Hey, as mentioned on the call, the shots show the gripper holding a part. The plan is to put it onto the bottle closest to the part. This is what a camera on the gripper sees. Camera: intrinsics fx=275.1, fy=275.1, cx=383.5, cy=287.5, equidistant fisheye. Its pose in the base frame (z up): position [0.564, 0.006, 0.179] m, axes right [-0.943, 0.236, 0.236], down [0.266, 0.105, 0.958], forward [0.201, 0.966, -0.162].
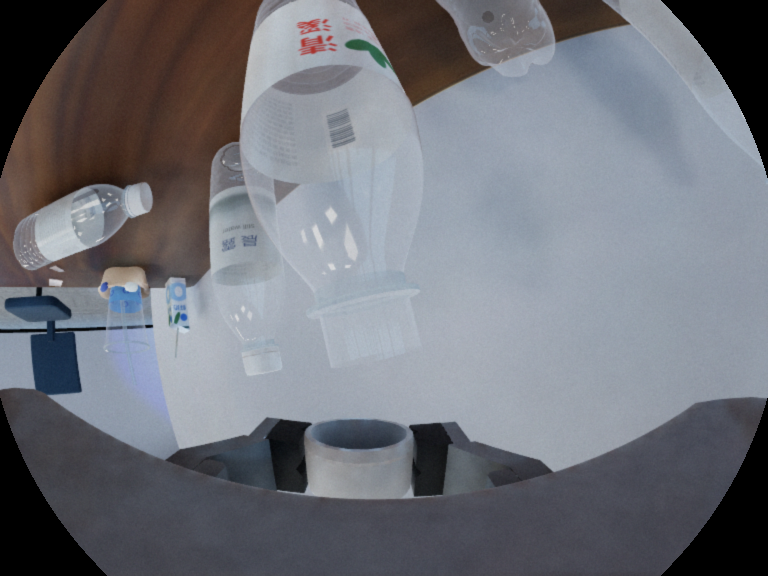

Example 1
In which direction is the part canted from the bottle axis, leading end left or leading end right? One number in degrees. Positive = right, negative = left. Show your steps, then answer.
Leading end at (358, 431)
10 mm back along its center line: (359, 462)
If it were straight, that would be at (367, 461)
The difference has a component of 8.4 px left
At about 3.4 px/mm, that's 8.4 / 3.4 = 2.5 mm
Its tail end leans asin(2.5 / 10) = 14° that way, so its leading end points right
Final answer: 14
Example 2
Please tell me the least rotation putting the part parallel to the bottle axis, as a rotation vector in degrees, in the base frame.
[-5, -13, 0]
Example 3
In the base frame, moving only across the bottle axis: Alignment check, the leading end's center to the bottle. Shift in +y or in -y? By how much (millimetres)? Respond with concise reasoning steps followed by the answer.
Move right ≈ 10.2 mm, along [-0.94, 0.35, 0.00]
Move away from the camera ≈ 0.0 mm, along [0.35, 0.94, 0.00]
y: 10.2 × 0.35 + 0.0 × 0.94 = 3.6 mm
Final answer: +y, 3.6 mm
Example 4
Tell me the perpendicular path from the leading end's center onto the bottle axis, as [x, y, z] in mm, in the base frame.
[-9.5, 3.6, 0.0]
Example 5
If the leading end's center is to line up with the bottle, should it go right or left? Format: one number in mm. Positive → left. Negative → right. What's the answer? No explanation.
-10.2
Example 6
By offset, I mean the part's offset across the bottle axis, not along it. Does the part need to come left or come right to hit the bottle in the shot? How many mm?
Right, 10.2 mm
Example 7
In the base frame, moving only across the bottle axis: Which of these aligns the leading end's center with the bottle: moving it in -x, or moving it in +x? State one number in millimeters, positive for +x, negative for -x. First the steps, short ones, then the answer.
Move right ≈ 10.2 mm, along [-0.94, 0.35, 0.00]
Move away from the camera ≈ 0.0 mm, along [0.35, 0.94, 0.00]
x: 10.2 × -0.94 + 0.0 × 0.35 = -9.6 mm
Final answer: -9.6
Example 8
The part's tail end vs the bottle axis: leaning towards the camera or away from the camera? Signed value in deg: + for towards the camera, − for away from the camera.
0
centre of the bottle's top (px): (364, 307)
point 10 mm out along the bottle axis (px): (372, 341)
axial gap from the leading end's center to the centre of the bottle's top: 34.8 mm
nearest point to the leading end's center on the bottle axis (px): (393, 423)
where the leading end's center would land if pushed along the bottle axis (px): (329, 314)
